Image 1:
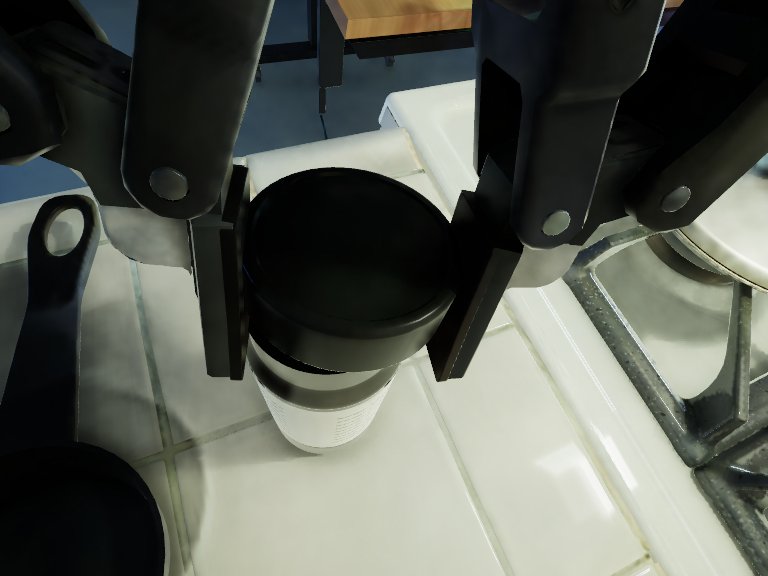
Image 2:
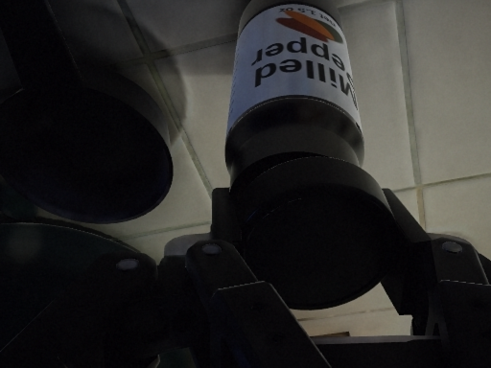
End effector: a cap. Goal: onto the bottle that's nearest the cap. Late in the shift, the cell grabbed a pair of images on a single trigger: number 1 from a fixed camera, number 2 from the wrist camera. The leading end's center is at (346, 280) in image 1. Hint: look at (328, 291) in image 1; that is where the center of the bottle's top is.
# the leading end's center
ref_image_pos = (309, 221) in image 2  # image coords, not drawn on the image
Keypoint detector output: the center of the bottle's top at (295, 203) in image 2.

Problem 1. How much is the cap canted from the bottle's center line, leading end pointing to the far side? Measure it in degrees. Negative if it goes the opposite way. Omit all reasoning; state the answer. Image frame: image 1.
-9.2
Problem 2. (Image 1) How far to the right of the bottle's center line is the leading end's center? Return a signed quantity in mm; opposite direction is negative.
4
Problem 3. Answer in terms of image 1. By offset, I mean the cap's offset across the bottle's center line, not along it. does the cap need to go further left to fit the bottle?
yes
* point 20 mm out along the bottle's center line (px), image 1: (330, 243)
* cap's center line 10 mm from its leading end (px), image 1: (353, 250)
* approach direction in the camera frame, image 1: [-0.13, 0.48, 0.87]
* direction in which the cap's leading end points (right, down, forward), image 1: [-0.20, 0.60, 0.77]
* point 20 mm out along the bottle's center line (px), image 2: (297, 256)
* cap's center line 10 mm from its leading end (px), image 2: (314, 245)
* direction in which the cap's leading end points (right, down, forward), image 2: [-0.05, -0.57, 0.82]
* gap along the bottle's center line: 7 mm
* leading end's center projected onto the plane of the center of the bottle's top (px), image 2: (308, 205)
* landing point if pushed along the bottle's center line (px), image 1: (345, 294)
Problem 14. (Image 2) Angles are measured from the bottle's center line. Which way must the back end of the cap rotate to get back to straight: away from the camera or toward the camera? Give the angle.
Away from the camera, 8.1°
